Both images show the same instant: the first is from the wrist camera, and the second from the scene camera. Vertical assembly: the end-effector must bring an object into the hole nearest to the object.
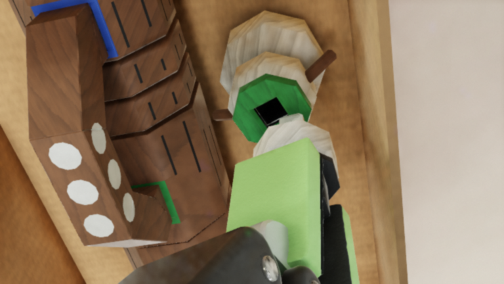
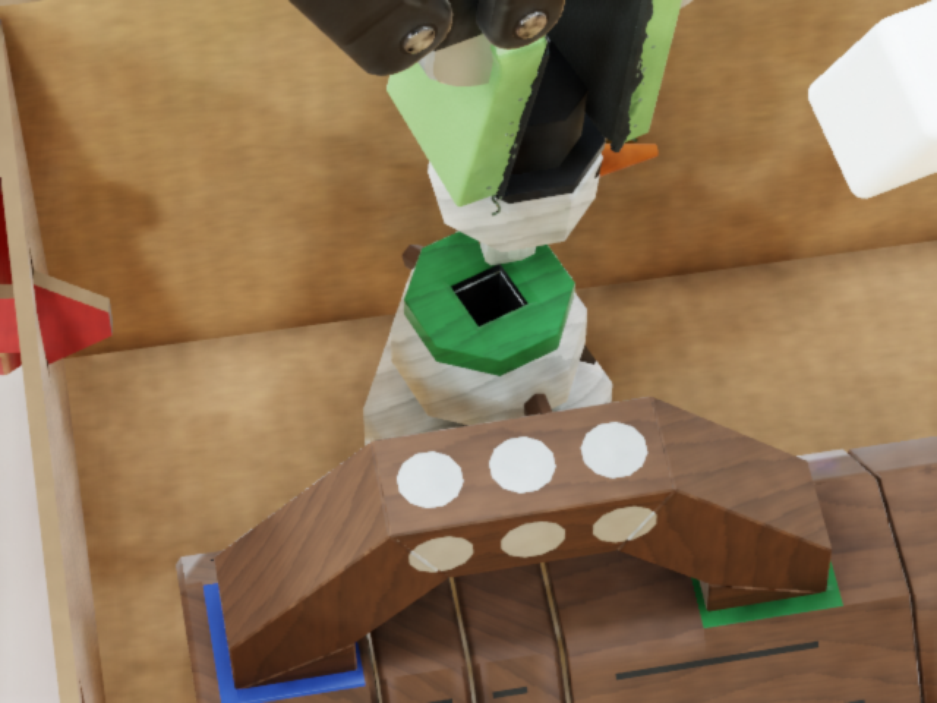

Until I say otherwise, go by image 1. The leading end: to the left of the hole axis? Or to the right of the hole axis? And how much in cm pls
0.73 cm right
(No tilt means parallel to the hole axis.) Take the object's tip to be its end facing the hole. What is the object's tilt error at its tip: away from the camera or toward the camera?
The tip is off by 4° toward the camera.
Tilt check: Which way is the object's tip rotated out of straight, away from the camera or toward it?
The tip is rotated 4° toward the camera.
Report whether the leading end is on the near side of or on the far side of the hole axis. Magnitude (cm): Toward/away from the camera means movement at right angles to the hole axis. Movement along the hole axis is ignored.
0.21 cm to the far side
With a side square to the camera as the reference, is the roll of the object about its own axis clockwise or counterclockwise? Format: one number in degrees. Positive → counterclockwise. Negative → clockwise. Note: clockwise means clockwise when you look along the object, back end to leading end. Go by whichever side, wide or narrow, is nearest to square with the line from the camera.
+13
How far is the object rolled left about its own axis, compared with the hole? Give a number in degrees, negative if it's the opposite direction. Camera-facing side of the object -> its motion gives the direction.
-14
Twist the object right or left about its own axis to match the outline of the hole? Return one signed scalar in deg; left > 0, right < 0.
+14
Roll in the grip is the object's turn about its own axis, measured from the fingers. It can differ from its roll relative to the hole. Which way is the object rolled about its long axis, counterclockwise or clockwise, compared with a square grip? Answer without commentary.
clockwise
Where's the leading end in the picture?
[293, 120]
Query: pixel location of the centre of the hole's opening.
[271, 114]
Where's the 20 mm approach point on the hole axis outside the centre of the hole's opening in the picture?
[271, 148]
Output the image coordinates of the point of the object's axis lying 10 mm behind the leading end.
[294, 139]
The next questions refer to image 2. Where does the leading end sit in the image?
[501, 249]
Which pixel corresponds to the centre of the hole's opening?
[489, 290]
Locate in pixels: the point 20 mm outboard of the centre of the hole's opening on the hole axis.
[490, 214]
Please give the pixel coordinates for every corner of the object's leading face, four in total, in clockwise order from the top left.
[475, 236], [516, 229], [528, 262], [487, 270]
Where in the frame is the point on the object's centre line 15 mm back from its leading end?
[510, 192]
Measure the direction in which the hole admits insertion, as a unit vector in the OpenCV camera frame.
[0.00, 0.56, 0.83]
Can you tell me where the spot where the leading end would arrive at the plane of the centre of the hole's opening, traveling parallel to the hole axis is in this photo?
[501, 252]
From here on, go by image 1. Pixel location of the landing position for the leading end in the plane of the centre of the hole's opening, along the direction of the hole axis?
[293, 119]
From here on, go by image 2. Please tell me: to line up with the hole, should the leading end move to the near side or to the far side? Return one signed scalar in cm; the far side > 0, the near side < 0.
-0.74
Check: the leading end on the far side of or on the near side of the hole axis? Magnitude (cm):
0.74 cm to the far side
